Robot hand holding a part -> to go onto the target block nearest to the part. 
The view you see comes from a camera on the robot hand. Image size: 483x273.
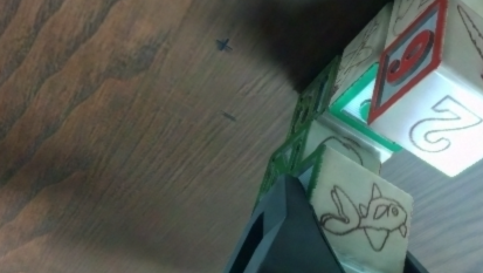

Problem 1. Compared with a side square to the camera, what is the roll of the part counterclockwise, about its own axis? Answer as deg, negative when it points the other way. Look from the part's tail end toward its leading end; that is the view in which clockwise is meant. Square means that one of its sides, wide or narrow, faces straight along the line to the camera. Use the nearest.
-27
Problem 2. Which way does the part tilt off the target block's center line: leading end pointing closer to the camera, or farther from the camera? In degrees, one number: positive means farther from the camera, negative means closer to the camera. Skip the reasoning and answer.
0
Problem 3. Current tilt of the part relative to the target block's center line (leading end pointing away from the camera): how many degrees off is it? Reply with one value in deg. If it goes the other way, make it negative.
0
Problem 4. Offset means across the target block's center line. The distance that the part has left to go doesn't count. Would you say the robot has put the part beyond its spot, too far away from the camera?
No
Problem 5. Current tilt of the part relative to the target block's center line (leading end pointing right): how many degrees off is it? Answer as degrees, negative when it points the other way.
0
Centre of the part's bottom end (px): x=341, y=190
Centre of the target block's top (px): x=387, y=111
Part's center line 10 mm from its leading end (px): x=334, y=219
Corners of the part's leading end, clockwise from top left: x=270, y=187, x=325, y=140, x=414, y=194, x=354, y=232
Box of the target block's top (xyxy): [324, 59, 454, 155]
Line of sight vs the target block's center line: 46 degrees
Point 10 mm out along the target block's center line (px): x=383, y=134
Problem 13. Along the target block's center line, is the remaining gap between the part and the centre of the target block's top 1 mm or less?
No
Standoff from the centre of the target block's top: 37.8 mm
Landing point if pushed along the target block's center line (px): x=362, y=97
